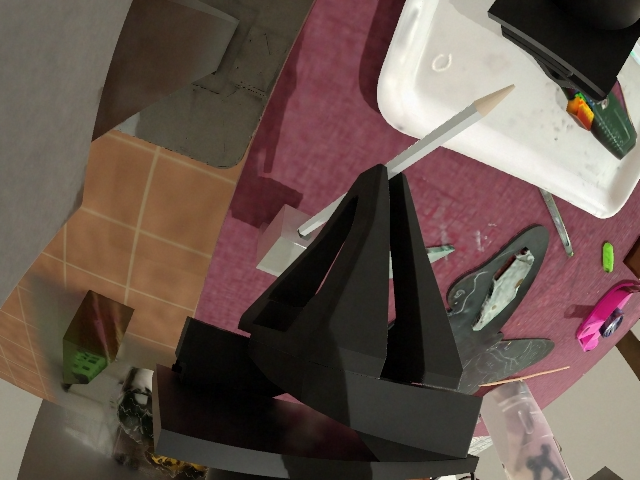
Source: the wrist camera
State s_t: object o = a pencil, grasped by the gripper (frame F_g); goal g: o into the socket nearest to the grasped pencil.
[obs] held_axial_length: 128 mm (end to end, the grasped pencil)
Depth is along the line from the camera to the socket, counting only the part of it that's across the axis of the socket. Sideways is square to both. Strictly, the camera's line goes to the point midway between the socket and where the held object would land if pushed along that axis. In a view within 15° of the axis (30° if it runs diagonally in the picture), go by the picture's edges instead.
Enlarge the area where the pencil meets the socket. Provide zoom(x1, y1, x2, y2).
zoom(260, 170, 360, 270)
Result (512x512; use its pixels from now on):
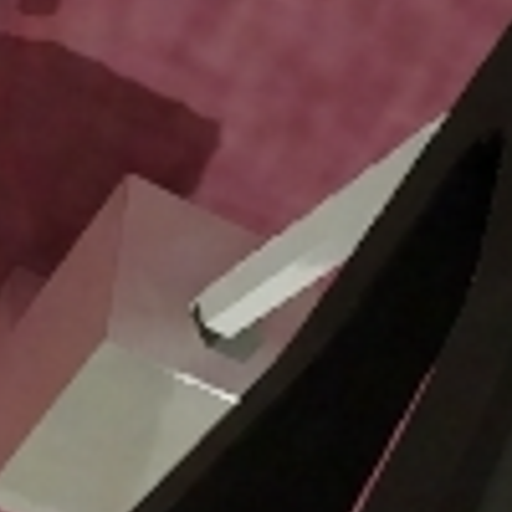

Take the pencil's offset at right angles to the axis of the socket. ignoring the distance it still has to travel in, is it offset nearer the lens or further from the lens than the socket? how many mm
nearer the lens, 8.1 mm

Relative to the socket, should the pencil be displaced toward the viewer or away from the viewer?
Away from the viewer

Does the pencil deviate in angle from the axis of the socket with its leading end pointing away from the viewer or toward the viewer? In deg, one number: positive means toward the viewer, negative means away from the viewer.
-17

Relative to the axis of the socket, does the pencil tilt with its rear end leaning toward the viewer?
Yes
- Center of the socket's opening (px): (227, 325)
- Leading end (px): (222, 309)
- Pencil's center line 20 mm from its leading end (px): (319, 240)
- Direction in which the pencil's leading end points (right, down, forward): [-0.51, 0.31, 0.80]

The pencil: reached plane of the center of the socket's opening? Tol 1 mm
No
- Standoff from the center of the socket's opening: 0.77 cm
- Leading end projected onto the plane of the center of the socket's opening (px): (186, 351)
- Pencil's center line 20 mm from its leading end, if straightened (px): (325, 189)
